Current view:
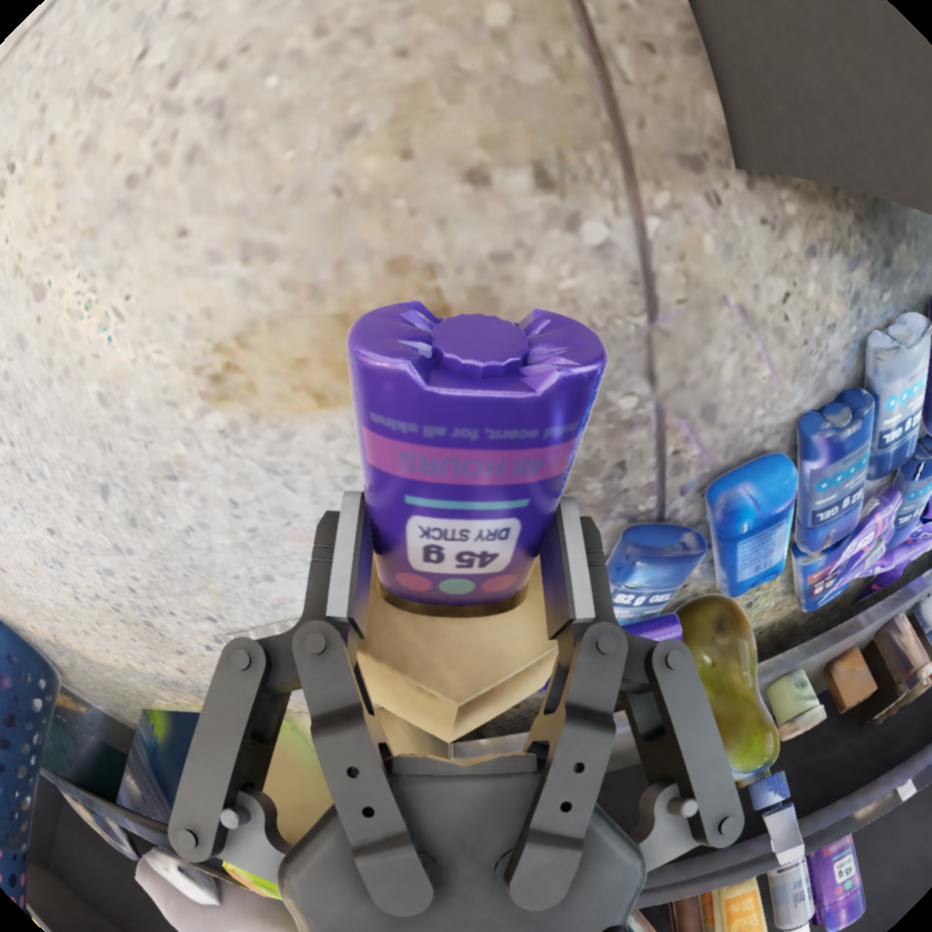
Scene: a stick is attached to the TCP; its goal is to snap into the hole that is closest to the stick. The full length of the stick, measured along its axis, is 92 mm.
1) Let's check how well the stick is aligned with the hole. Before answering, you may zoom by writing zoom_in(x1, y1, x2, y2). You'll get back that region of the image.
zoom_in(160, 180, 710, 730)
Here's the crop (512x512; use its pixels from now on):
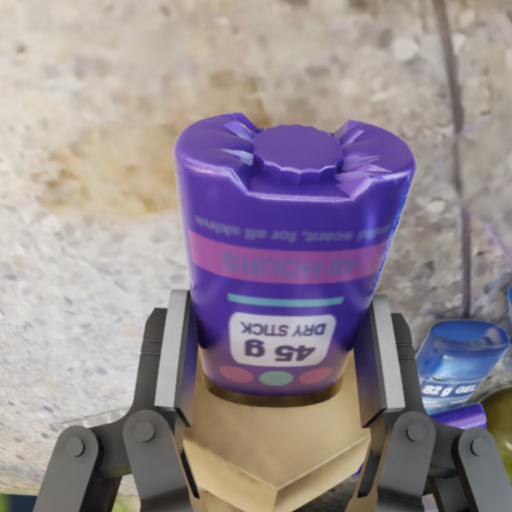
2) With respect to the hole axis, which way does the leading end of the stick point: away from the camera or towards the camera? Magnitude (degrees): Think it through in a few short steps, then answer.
If it were straight, the stick would be seen about 38° from end-on
It's seen about 28° from end-on
Its back end leans 38 - 28 = 10° towards the camera, so its leading end points away from the camera
Final answer: away, 10 degrees
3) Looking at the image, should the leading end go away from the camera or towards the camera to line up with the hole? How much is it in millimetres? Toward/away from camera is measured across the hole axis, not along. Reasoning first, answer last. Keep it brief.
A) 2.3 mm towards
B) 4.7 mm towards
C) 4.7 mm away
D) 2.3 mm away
Leading end at [273, 362], hole at [272, 374]
Gap along the axis ≈ 4.5 mm
Pushed straight in, it lands at [272, 369]
Its miss has a component of 4.9 px away from the camera
Scale that way ≈ 2.1 px/mm
Offset = 4.9 / 2.1 = 2.3 mm
Final answer: A
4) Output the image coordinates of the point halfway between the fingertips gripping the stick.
[278, 316]
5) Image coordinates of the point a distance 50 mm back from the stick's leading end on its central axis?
[283, 274]
